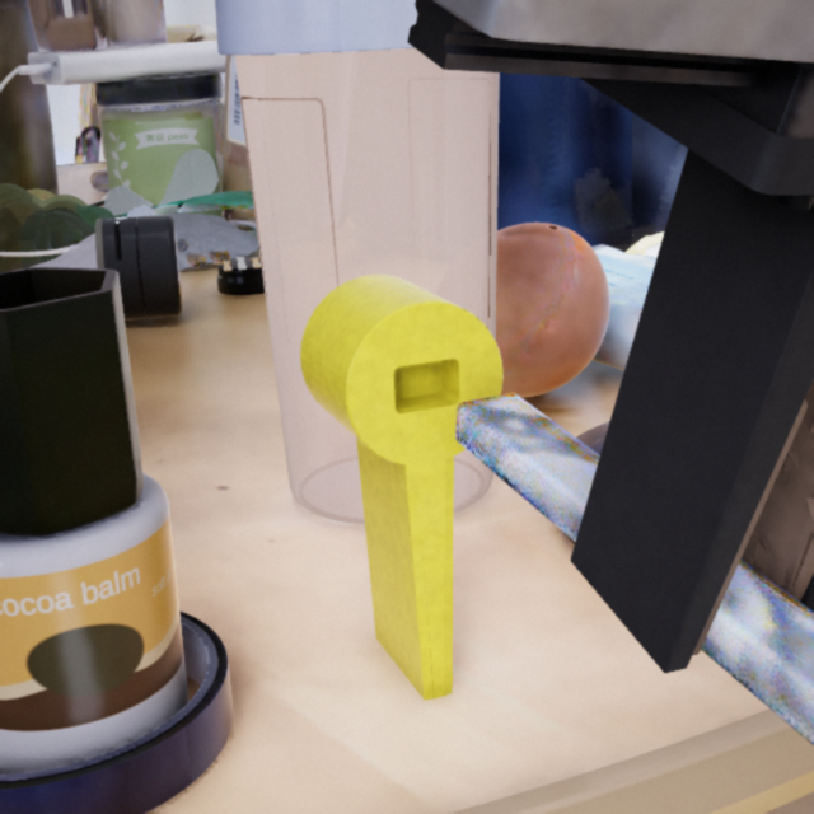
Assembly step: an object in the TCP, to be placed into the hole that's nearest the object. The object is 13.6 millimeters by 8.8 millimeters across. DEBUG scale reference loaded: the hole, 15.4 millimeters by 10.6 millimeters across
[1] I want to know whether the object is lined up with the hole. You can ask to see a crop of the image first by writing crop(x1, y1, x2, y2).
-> crop(320, 270, 670, 620)
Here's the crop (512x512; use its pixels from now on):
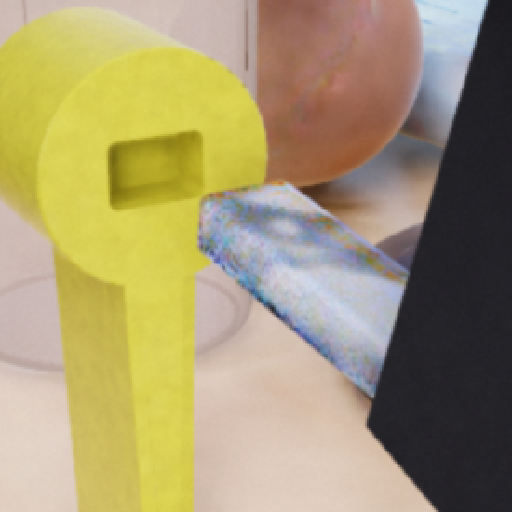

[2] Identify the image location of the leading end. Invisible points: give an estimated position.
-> (238, 213)

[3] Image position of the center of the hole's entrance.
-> (156, 170)

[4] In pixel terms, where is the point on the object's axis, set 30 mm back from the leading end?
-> (365, 313)

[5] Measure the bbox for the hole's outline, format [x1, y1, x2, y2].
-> [106, 129, 204, 212]

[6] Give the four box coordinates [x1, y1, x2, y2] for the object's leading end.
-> [193, 175, 283, 251]

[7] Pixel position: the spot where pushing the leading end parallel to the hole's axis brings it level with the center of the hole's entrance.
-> (159, 160)

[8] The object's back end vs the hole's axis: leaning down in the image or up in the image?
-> down

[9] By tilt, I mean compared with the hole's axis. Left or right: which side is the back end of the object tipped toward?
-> Right

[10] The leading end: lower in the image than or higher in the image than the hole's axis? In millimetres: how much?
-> higher, 1.5 mm
